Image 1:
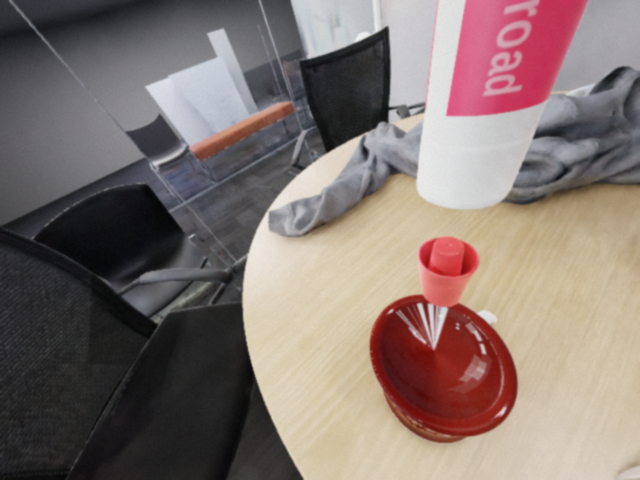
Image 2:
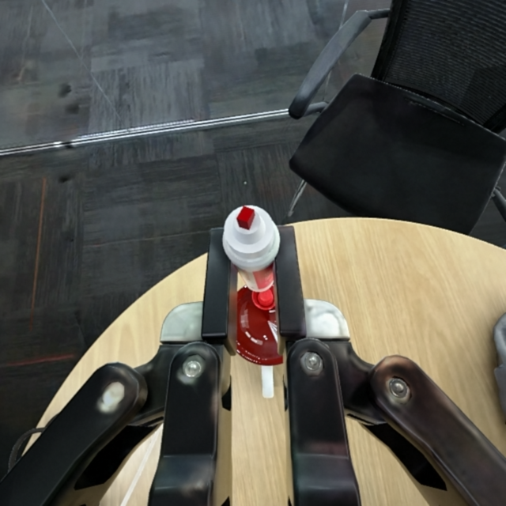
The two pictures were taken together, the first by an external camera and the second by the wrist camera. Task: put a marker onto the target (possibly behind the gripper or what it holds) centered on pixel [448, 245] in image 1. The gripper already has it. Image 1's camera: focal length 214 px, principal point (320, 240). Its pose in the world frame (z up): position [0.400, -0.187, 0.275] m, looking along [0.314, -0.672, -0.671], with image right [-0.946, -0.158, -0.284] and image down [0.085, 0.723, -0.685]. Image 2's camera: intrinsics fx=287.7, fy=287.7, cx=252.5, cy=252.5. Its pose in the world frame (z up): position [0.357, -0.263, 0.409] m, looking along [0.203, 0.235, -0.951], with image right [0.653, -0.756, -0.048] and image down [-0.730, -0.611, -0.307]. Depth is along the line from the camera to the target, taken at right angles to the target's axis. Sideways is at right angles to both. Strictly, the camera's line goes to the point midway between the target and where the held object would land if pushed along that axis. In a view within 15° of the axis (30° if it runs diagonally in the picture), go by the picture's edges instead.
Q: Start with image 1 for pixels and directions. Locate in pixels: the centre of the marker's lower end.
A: (458, 188)
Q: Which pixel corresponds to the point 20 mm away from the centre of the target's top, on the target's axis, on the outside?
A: (457, 195)
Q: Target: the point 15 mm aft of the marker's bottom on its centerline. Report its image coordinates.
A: (476, 116)
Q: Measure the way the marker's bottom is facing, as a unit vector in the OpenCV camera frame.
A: [0.20, 0.74, 0.65]
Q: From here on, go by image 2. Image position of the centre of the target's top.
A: (265, 294)
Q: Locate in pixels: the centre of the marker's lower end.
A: (259, 276)
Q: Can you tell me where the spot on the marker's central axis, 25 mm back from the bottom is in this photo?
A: (257, 270)
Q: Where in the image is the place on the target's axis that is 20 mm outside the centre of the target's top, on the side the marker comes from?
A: (265, 288)
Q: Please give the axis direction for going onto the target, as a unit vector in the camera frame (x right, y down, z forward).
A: [0.05, 0.31, 0.95]
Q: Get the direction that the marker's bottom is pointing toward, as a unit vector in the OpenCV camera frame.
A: [0.05, 0.20, 0.98]
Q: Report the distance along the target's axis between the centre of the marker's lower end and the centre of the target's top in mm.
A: 27 mm
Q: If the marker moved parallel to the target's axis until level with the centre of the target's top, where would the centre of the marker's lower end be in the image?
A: (260, 285)
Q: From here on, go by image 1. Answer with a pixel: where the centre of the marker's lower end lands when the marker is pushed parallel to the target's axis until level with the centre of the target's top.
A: (445, 261)
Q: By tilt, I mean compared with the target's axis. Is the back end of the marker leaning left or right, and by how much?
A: Right, 3°
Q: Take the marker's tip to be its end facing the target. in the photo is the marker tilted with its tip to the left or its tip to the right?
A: left
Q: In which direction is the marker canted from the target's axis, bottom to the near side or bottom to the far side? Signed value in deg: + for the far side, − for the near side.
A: -5
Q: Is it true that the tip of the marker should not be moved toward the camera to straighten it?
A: Yes
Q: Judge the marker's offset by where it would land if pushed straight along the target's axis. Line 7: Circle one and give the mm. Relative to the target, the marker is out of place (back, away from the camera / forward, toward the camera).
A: Forward, toward the camera, 7 mm
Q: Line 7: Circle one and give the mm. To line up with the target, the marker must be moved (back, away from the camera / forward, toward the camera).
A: Back, away from the camera, 7 mm
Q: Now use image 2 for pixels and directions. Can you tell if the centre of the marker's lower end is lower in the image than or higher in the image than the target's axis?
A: Higher
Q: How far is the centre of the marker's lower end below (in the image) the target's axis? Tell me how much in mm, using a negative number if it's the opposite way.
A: -6
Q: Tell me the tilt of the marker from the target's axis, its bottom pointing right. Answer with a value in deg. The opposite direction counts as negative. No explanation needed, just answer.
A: 0
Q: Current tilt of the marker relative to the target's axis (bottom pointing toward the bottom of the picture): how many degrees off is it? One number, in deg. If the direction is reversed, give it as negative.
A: -6
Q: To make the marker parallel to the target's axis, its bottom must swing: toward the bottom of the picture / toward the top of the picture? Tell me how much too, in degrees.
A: 6° down
